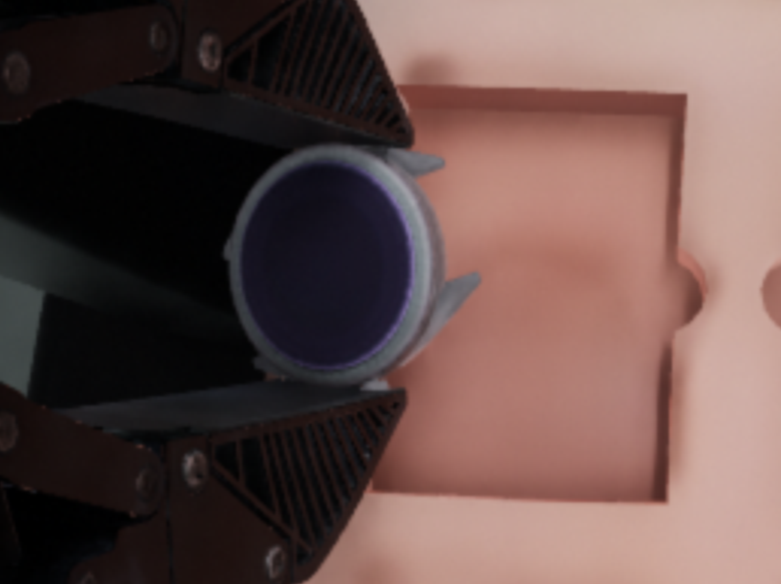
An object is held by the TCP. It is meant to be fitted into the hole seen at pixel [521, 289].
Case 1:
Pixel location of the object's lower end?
(350, 266)
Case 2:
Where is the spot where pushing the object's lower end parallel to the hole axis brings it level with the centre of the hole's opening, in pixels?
(371, 281)
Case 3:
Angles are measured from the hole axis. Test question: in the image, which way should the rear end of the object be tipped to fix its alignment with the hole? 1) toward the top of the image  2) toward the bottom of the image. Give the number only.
1
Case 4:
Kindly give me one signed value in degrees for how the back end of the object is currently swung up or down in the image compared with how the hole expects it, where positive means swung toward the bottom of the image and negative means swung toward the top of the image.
+9°
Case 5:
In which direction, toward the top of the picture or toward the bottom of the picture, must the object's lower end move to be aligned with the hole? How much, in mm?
0.2 mm down
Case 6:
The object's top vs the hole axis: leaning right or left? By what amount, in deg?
14° left
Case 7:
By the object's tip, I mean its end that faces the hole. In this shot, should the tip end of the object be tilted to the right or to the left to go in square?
It should be tilted to the left.
